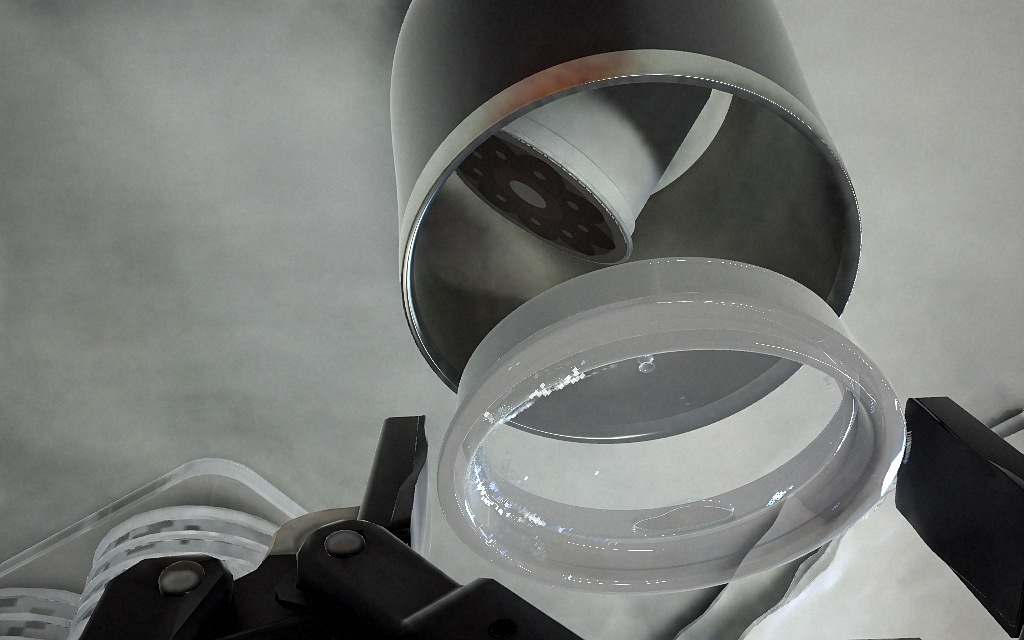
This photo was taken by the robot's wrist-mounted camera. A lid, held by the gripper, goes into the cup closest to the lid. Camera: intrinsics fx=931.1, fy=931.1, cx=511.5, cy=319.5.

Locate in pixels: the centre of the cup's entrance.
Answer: (630, 287)
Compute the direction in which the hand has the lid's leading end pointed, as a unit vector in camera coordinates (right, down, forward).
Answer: [-0.04, -0.71, 0.70]
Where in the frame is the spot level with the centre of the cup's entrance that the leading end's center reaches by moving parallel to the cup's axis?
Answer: (649, 381)
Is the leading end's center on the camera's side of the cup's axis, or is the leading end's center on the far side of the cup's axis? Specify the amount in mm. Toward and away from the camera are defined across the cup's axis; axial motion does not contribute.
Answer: Far side, 23 mm
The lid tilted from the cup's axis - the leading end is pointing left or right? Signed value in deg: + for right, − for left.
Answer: 1
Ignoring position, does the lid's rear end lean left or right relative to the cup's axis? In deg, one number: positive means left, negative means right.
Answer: 1
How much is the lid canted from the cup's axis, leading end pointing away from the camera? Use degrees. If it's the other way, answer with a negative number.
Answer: -6
